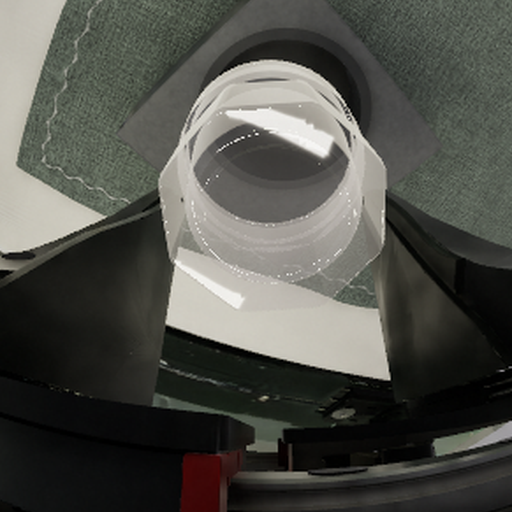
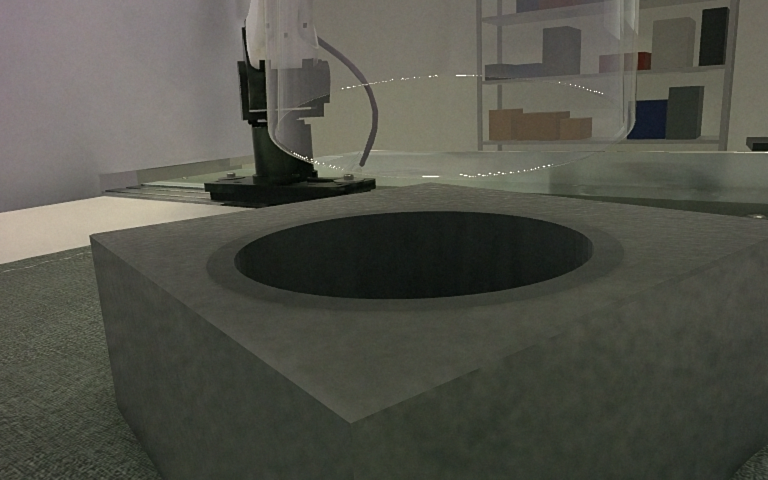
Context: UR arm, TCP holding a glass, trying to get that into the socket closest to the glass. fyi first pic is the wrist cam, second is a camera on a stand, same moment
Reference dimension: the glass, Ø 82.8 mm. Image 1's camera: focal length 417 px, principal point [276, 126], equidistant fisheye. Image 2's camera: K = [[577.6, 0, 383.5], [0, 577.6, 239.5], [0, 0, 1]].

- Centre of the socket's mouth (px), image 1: [285, 115]
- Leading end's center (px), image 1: [270, 147]
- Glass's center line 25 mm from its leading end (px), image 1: [270, 159]
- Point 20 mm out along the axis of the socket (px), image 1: [287, 130]
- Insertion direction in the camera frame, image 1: [-0.04, -0.41, 0.91]
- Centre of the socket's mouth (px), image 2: [411, 242]
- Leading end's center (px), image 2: [445, 114]
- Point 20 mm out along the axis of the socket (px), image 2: [408, 160]
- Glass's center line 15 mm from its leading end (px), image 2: [445, 48]
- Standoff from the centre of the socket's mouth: 30.0 mm
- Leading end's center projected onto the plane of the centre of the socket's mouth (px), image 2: [448, 238]
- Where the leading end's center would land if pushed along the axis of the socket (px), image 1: [268, 121]

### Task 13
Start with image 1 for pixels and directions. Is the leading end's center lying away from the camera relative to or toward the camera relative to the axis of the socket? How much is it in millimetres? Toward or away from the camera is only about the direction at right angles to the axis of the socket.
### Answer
2.8 mm away

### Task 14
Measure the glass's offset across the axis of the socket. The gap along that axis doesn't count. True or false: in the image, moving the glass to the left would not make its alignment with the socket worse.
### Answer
False

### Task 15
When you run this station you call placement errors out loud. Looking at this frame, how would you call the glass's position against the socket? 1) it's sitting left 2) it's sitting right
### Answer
1

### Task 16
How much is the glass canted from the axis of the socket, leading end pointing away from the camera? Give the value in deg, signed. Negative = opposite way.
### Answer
15

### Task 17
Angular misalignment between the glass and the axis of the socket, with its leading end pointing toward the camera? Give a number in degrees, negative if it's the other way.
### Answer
-15

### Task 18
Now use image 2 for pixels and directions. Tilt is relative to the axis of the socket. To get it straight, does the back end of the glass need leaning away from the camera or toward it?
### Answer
Away from the camera

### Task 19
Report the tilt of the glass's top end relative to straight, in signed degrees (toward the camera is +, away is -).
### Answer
+15°
